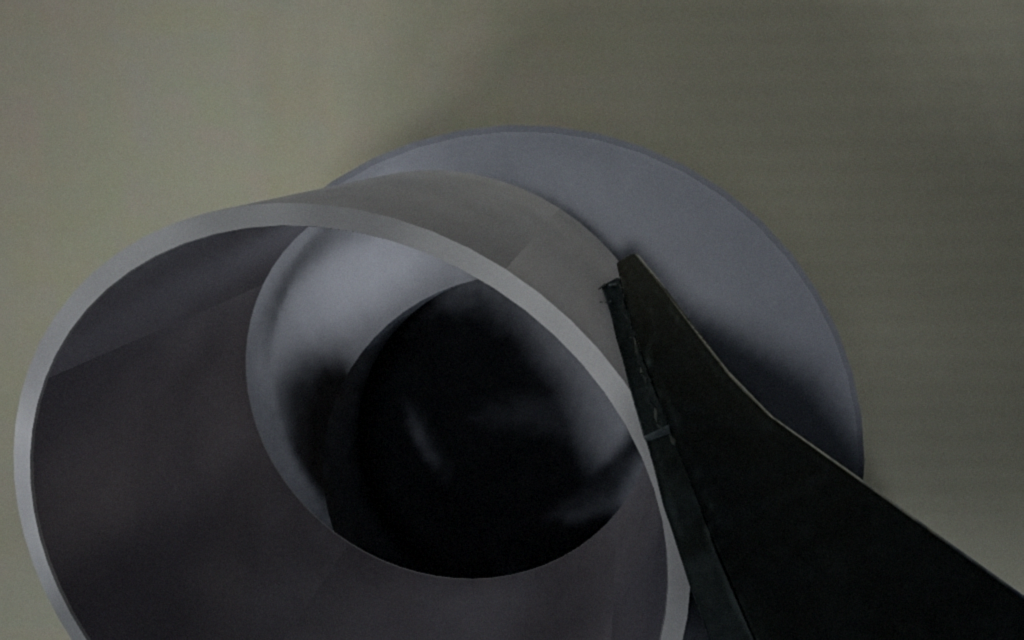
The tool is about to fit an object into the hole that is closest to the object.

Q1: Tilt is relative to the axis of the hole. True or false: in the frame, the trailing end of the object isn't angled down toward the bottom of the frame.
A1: False
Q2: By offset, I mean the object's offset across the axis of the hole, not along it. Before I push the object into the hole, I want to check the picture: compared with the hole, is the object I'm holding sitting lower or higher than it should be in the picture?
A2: higher
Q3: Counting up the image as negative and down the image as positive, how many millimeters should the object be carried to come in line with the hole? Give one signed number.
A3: +18.7 mm
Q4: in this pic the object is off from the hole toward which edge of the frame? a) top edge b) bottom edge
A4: a
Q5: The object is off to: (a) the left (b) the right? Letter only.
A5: a
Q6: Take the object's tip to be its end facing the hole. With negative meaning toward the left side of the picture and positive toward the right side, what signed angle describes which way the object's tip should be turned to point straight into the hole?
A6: -9°
